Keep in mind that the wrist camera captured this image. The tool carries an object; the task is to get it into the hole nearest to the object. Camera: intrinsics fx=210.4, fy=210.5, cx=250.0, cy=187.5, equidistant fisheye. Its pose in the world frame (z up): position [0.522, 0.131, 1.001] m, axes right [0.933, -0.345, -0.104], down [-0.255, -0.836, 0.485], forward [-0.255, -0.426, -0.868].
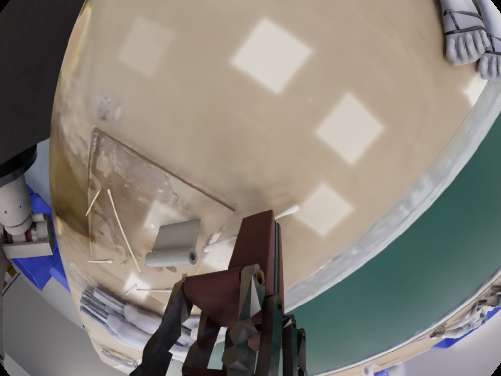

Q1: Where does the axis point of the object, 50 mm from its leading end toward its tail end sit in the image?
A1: (270, 220)

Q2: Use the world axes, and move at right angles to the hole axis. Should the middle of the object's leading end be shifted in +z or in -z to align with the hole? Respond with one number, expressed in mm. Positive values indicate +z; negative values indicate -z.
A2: 3

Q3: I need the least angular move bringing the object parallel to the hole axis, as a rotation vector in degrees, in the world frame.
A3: [-1, -16, -7]

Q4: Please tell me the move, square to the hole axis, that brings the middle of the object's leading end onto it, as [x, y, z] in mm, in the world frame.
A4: [-0.1, -1.2, 3.1]

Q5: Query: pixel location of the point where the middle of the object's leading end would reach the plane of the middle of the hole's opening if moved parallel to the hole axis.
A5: (193, 251)

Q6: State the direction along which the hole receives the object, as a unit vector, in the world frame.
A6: [-1.00, 0.04, 0.00]

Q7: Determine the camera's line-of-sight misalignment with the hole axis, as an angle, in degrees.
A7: 57 degrees

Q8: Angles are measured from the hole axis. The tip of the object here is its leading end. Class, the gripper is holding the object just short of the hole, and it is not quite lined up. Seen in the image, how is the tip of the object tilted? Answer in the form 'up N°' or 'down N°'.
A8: down 16°

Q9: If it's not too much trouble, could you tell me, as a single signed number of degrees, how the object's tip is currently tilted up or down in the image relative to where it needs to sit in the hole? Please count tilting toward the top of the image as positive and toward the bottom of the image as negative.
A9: -16°

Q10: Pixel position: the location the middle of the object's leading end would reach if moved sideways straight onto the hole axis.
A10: (203, 255)

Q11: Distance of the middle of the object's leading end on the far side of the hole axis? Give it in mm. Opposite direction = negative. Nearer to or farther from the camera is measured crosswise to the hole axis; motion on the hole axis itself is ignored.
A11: 1

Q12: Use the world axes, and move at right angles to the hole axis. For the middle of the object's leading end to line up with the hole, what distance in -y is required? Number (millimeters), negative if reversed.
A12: 1

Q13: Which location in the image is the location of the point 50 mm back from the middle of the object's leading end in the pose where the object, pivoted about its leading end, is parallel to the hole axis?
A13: (275, 240)

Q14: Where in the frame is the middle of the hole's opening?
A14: (192, 256)

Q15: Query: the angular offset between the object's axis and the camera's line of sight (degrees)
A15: 69 degrees

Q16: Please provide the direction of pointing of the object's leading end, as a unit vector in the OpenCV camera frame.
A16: [-0.90, 0.44, 0.04]

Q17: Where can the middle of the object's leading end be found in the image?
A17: (203, 250)

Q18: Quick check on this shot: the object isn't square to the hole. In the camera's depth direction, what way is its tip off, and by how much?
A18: Toward the camera, 7°

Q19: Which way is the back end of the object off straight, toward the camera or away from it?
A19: Away from the camera, by 7°.

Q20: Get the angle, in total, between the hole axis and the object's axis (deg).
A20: 17 degrees
